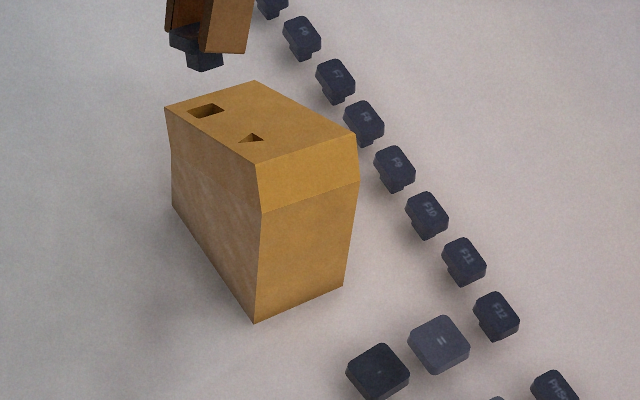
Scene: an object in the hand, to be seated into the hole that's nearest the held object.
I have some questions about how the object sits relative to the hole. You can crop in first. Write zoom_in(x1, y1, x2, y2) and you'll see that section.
zoom_in(150, 20, 280, 150)
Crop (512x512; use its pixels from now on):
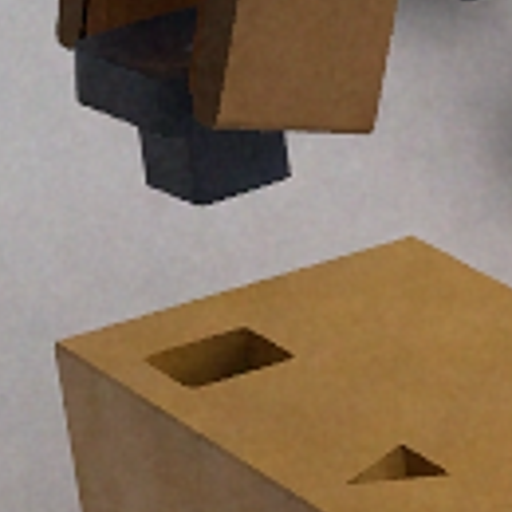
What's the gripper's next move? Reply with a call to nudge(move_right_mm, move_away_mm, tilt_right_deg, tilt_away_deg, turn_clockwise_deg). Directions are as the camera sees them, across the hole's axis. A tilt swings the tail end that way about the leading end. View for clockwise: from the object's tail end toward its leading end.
nudge(-2.1, 7.6, 0, 0, 6)
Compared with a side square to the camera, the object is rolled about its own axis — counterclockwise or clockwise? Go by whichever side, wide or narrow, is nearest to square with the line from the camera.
Counterclockwise
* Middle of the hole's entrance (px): (218, 357)
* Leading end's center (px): (218, 180)
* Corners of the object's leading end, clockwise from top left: (142, 183), (235, 152), (295, 176), (201, 208)
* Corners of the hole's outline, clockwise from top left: (138, 358), (245, 326), (298, 357), (190, 390)
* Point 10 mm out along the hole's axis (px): (200, 239)
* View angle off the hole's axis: 69.4°
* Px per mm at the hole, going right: 12.6
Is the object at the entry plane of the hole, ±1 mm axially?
No
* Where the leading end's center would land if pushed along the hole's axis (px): (249, 387)
